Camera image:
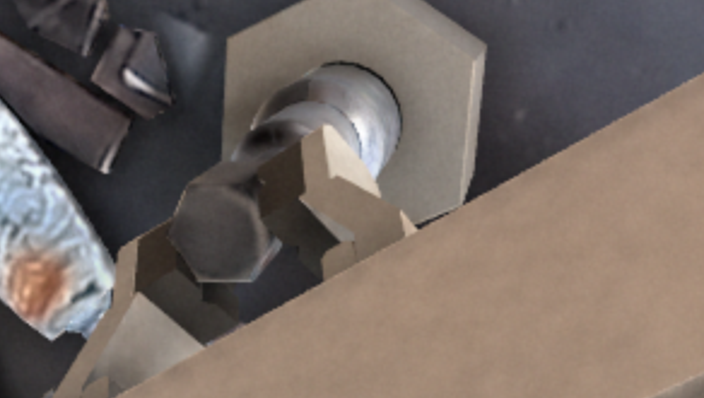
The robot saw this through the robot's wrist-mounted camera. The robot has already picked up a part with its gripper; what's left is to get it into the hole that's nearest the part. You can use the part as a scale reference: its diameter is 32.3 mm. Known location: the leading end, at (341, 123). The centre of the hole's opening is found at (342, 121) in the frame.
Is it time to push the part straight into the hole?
Yes. It's lined up and straight, so push it straight in.

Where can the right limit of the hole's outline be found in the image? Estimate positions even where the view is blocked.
(402, 123)

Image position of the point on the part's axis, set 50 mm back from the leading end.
(299, 161)

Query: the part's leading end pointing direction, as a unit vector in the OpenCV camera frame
[0.22, -0.19, 0.96]

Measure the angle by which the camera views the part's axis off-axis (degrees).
15°

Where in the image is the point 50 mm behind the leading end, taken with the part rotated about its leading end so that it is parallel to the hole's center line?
(296, 163)

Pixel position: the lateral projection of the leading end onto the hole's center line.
(340, 123)

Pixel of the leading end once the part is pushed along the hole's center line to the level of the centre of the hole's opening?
(343, 121)

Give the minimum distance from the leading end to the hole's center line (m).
0.0003 m
